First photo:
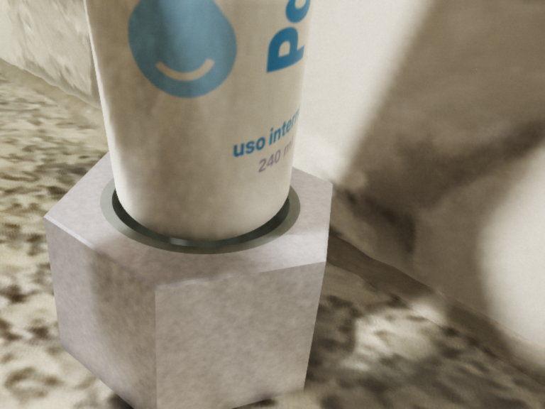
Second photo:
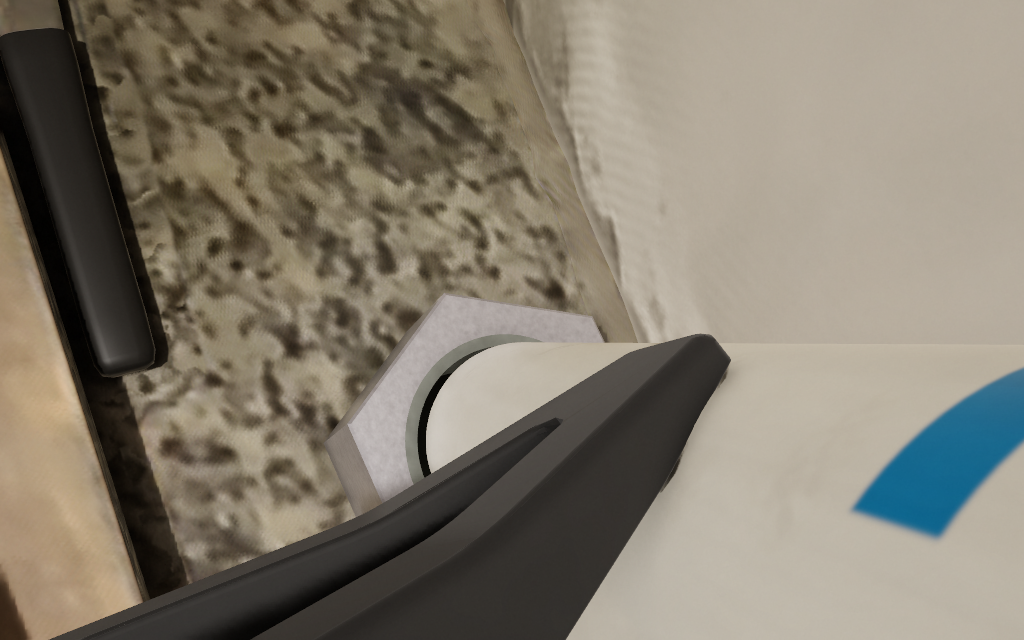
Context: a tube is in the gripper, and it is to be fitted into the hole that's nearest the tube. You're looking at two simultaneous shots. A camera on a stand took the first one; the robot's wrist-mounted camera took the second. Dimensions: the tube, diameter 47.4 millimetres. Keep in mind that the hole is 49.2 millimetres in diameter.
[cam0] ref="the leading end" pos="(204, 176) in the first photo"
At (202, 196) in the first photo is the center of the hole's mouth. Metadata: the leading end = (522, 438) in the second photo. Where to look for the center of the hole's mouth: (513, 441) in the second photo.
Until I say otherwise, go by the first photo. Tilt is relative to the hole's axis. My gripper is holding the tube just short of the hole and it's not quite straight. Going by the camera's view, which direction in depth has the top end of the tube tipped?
Toward the camera

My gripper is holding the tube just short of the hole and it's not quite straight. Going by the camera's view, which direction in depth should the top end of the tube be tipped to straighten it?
Away from the camera

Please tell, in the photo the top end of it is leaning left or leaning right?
left

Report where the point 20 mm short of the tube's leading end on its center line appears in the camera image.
(203, 116)

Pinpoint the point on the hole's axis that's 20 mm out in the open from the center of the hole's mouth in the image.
(205, 130)

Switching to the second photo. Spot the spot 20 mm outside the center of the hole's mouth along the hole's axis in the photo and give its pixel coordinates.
(541, 431)

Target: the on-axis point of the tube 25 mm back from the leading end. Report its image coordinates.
(547, 451)

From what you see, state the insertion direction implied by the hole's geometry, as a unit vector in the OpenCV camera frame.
[-0.33, 0.24, 0.91]

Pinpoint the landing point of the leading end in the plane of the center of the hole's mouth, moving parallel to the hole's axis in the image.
(513, 441)

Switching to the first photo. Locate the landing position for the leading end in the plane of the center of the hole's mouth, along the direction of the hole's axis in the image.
(203, 197)

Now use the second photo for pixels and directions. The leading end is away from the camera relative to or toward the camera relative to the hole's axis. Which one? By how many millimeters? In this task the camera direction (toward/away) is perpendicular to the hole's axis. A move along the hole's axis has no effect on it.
0 mm

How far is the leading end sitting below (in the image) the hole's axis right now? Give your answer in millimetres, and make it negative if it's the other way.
0
